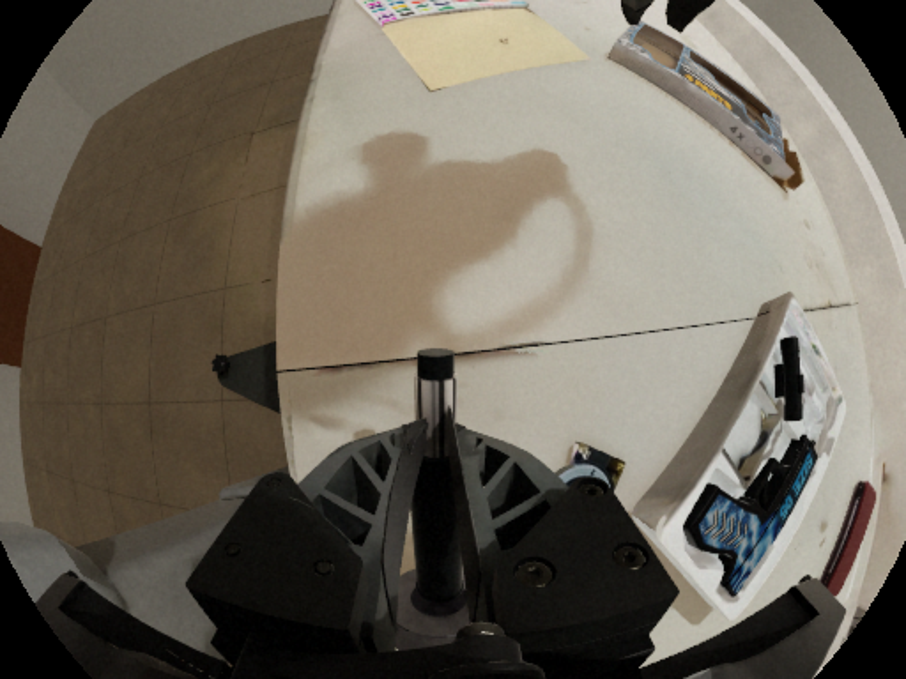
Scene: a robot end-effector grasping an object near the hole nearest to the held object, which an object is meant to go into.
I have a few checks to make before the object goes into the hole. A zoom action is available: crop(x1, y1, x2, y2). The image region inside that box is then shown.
crop(310, 409, 580, 679)
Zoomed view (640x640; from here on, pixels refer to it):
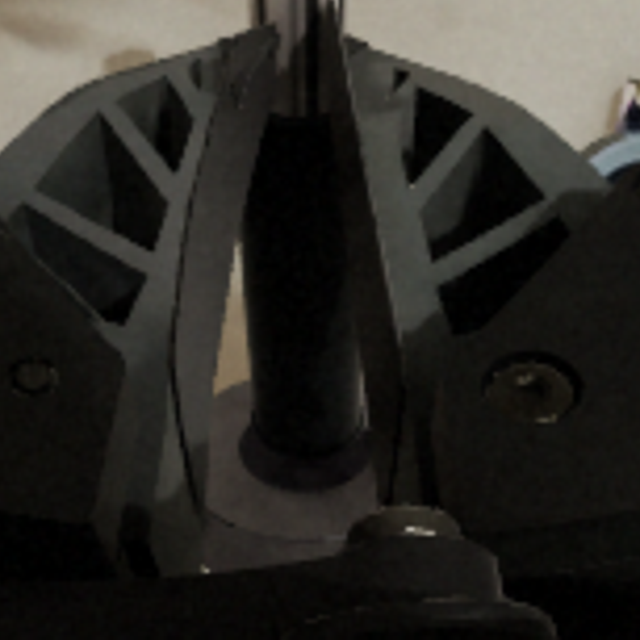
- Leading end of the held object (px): (307, 418)
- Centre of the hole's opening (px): (305, 446)
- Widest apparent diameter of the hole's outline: 134 px
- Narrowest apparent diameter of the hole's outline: 88 px
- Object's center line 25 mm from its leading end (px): (305, 341)
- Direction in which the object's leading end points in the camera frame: [0.00, 0.98, 0.18]
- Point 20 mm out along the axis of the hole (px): (302, 381)
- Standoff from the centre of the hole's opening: 8.0 mm
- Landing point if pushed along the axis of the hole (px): (308, 443)
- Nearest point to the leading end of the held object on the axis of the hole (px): (304, 421)

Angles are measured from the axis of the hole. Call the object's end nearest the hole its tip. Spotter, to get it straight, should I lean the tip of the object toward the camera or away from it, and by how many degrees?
Toward the camera, 7°

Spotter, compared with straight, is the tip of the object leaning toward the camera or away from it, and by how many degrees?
Away from the camera, 7°

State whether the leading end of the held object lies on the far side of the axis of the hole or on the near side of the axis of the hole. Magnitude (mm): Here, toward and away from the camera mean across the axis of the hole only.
0.8 mm to the far side
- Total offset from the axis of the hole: 1.0 mm
